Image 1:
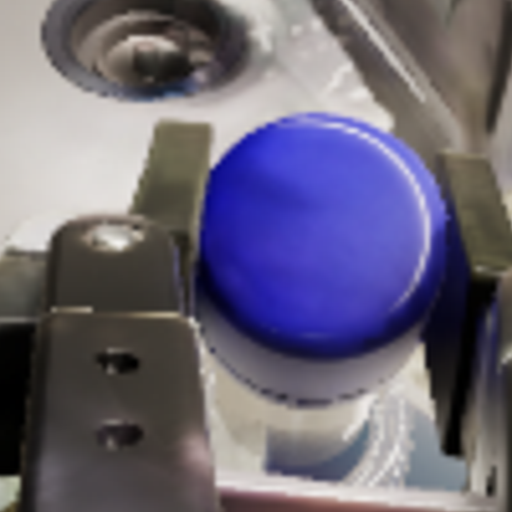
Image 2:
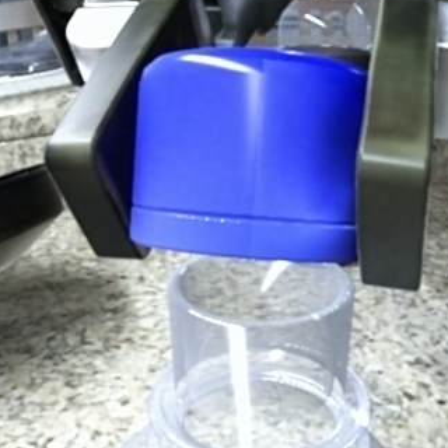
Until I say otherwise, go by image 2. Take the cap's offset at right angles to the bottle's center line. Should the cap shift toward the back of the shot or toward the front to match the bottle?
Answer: Toward the back
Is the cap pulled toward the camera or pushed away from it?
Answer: pulled
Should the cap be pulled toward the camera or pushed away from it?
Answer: pushed
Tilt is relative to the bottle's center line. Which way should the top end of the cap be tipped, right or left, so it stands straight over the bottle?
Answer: It should be tipped left.
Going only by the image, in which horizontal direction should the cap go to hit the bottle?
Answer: Rightward
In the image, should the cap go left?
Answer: No
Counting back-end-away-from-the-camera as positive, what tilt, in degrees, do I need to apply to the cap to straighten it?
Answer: -17 degrees
